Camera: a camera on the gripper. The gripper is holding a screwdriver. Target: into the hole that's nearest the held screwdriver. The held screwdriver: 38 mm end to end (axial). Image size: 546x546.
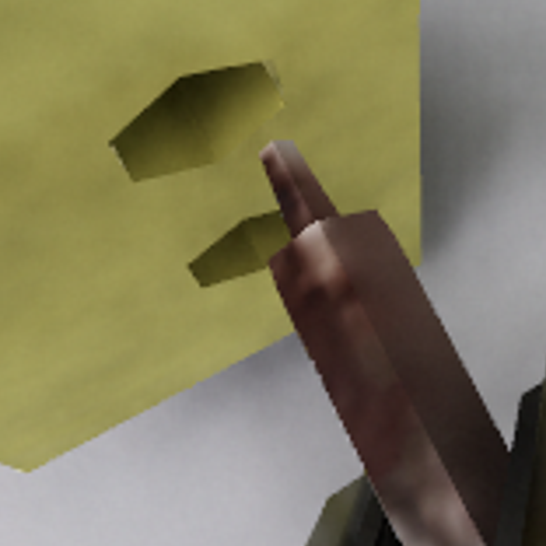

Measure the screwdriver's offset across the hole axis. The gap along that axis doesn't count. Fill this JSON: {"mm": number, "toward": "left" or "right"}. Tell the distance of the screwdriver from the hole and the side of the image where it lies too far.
{"mm": 3.0, "toward": "right"}

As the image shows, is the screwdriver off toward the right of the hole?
Yes

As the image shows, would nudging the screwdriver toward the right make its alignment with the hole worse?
Yes

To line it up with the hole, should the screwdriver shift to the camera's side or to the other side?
the camera's side

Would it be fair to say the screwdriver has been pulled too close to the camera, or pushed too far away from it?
pushed

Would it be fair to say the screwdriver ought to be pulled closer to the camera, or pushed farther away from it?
pulled

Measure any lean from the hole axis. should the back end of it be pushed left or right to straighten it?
right

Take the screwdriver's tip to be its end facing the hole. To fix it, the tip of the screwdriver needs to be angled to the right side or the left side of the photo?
It needs to be angled to the left side.

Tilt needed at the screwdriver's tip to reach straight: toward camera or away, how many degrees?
Toward, 5°

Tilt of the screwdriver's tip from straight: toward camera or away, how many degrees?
Away, 5°

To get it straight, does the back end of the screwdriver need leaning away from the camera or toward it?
Away from the camera
